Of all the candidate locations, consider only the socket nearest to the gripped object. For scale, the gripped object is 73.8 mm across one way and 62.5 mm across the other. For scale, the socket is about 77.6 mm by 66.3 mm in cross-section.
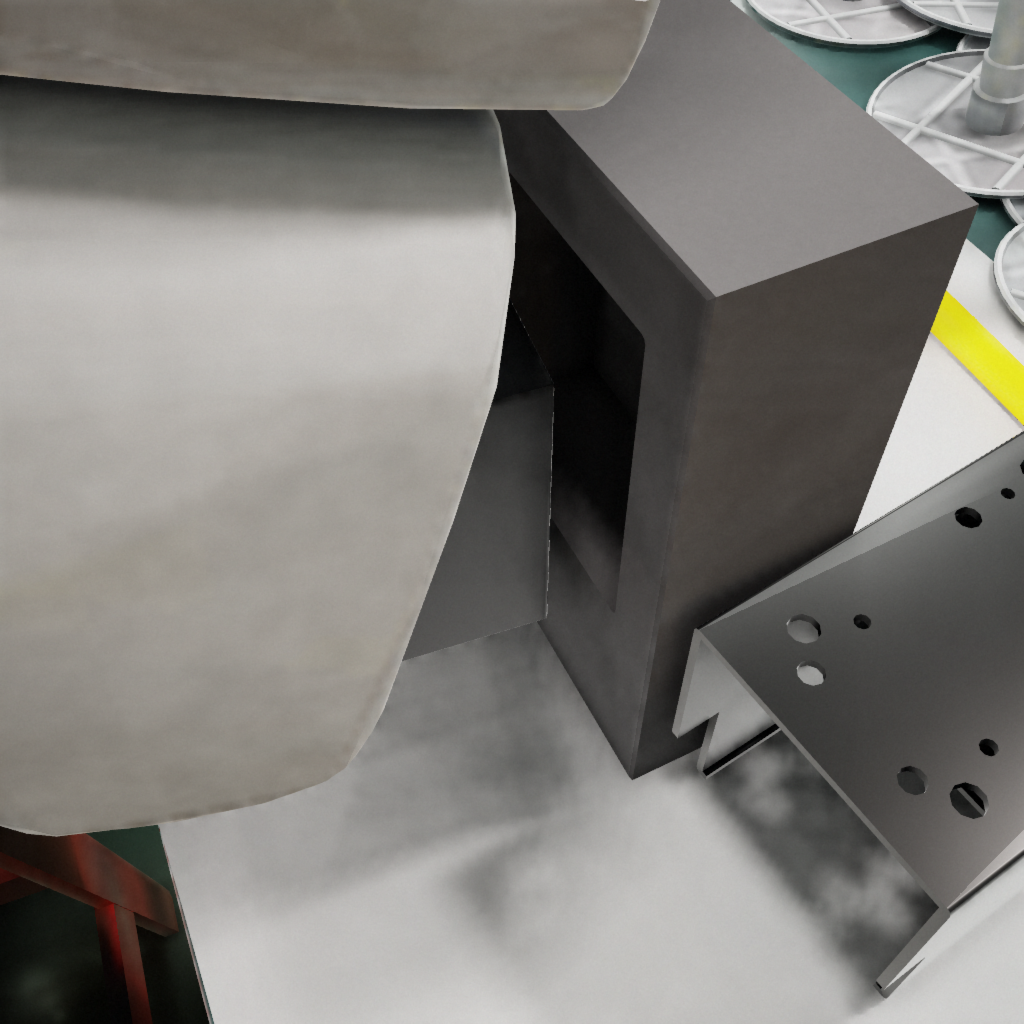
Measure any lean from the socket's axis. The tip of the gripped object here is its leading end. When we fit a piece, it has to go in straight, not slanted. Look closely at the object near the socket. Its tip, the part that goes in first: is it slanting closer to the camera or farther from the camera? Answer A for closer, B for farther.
A
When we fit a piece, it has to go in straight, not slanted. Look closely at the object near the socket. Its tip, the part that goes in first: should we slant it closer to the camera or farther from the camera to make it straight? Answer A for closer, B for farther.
B
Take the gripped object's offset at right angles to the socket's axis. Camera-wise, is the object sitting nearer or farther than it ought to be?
farther
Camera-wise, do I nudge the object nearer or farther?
nearer
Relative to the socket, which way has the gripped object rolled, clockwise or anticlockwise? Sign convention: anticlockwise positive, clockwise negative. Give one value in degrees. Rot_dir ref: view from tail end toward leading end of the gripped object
0
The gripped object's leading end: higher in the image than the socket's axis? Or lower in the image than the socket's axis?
Lower
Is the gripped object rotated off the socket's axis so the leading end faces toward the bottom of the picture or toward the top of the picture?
Down
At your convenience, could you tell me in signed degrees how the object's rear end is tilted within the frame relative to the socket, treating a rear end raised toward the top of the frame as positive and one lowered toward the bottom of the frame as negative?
+5°
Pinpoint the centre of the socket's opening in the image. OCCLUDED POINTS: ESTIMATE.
(544,380)
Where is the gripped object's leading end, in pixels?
(500,407)
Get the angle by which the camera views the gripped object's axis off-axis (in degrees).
78°
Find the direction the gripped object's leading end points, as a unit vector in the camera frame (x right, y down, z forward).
[0.94, -0.26, 0.20]
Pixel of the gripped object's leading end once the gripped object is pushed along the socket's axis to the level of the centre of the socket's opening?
(522,399)
